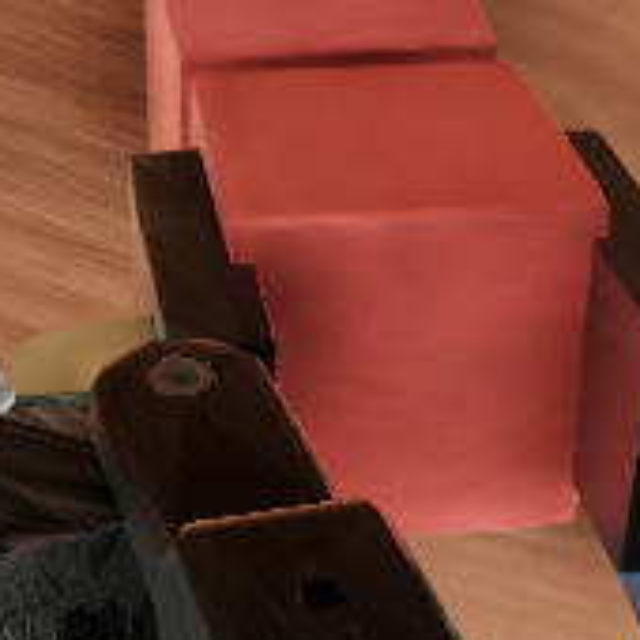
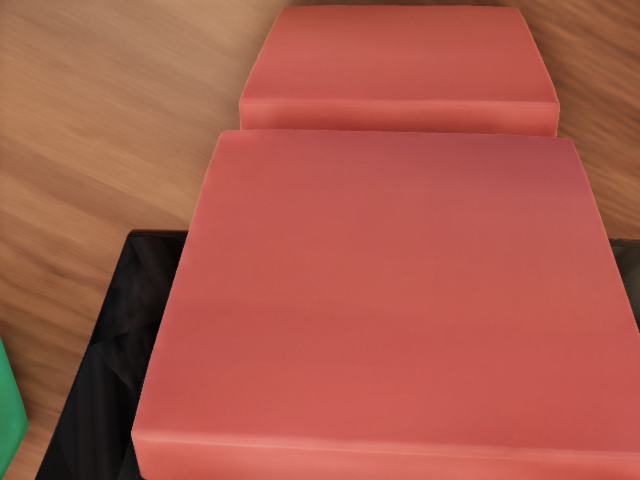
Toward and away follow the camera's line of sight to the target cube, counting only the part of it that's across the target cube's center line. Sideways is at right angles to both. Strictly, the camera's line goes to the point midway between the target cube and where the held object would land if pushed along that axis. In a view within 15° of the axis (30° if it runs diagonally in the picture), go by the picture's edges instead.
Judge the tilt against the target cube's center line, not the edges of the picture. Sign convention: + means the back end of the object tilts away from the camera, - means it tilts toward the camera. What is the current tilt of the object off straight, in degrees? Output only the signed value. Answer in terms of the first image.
-8

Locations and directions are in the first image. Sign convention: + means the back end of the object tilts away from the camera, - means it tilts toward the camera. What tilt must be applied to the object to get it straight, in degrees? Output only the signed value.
+8
